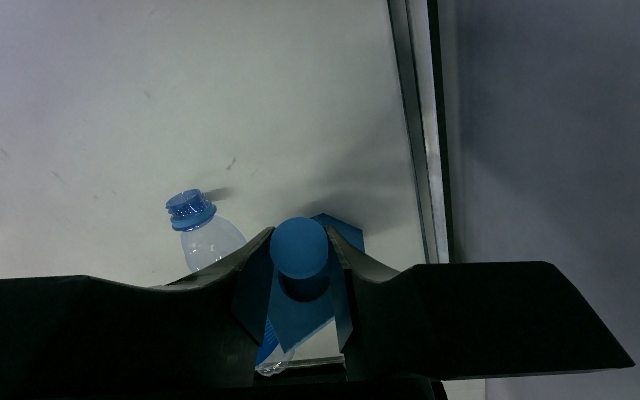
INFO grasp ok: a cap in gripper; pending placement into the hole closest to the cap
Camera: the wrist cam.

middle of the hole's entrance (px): (304, 271)
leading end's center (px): (300, 250)
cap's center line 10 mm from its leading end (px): (298, 244)
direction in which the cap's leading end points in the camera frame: [0.03, 0.49, 0.87]
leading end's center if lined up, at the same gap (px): (294, 265)
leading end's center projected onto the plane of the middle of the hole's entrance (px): (310, 258)
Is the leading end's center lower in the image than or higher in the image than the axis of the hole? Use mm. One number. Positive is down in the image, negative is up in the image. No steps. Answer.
-9
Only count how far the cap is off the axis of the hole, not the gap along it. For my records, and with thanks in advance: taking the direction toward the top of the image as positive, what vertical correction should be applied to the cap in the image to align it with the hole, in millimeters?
-9 mm
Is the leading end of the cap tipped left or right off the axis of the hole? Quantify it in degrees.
left, 10.6°
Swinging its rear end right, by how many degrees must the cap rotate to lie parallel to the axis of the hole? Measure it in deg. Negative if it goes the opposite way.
-10.6
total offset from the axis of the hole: 9 mm
